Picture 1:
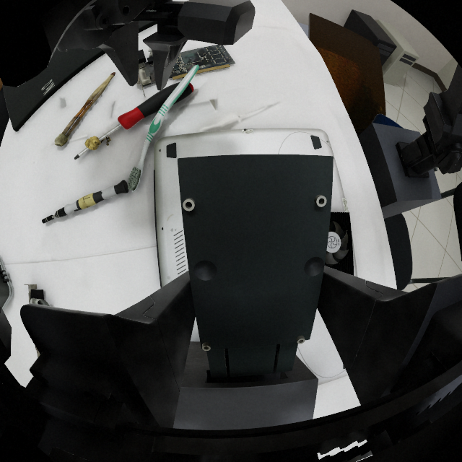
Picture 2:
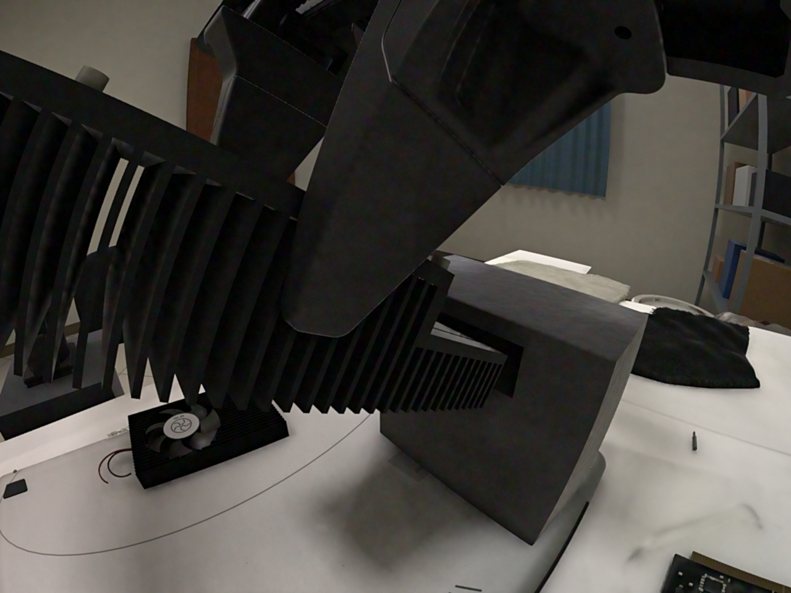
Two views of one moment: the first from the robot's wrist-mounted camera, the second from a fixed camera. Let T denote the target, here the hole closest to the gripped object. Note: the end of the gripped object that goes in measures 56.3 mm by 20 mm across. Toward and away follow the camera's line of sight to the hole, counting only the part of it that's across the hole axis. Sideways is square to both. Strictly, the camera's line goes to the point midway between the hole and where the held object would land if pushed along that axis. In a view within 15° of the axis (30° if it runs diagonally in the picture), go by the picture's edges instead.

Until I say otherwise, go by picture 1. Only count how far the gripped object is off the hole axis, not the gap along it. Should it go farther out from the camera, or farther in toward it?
Farther in toward the camera, 2 mm.
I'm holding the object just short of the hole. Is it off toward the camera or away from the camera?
It's off away from the camera.
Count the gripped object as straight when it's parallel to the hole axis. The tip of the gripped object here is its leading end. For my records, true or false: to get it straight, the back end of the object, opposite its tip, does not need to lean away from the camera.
False
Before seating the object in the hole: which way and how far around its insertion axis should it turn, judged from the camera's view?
counterclockwise 2°
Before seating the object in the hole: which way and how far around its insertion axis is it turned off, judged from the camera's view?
clockwise 2°
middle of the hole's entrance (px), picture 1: (245, 375)
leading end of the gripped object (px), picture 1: (250, 364)
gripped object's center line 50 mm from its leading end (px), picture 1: (252, 314)
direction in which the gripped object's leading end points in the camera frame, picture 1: [0.04, 0.94, 0.33]
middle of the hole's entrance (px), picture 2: (456, 344)
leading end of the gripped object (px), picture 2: (434, 349)
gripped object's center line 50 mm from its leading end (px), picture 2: (334, 326)
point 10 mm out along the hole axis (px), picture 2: (438, 352)
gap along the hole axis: 9 mm
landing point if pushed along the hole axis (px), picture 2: (449, 343)
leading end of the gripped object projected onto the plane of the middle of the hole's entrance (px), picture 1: (250, 374)
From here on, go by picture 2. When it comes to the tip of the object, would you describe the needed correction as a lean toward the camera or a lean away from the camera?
Toward
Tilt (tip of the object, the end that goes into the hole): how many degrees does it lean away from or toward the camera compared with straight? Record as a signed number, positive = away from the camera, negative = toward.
22°
